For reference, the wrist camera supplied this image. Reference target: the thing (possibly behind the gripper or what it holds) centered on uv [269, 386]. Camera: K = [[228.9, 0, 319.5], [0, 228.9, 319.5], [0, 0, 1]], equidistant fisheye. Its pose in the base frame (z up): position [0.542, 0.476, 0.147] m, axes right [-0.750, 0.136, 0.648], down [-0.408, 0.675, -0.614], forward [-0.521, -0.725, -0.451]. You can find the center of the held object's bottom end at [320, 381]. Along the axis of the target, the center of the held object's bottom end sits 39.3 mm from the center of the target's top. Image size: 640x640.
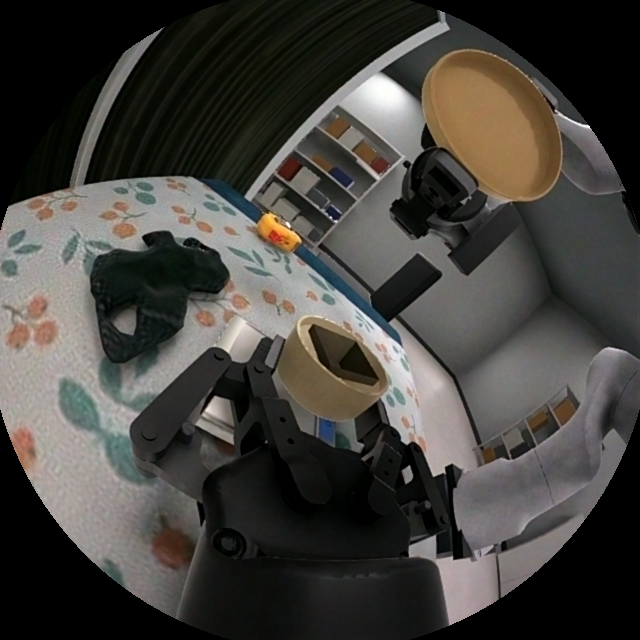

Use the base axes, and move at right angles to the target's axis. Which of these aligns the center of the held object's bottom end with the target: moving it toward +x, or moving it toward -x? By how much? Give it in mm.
+x, 14.6 mm
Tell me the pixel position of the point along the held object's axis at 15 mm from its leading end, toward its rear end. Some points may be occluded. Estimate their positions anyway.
[333, 366]
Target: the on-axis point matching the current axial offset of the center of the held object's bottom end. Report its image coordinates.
[300, 359]
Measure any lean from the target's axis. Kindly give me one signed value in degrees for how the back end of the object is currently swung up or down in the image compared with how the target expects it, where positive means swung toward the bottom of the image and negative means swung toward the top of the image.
-11°
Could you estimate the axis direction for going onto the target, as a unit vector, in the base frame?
[0.00, 0.00, -1.00]
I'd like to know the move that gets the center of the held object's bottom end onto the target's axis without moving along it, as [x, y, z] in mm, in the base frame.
[14.6, -12.5, 0.0]
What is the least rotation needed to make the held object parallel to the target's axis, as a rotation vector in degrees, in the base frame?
[-11, -5, 0]
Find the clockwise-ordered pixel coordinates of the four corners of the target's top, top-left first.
[234, 312], [323, 371], [317, 468], [180, 406]
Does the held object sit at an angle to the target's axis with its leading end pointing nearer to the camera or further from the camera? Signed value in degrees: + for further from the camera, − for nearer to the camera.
-4
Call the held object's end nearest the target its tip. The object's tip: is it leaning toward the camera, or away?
toward
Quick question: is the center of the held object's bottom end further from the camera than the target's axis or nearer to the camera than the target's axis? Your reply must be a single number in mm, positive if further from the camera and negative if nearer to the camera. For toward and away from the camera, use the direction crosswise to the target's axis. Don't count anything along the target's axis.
1.6
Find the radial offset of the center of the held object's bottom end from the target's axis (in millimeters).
19.3 mm
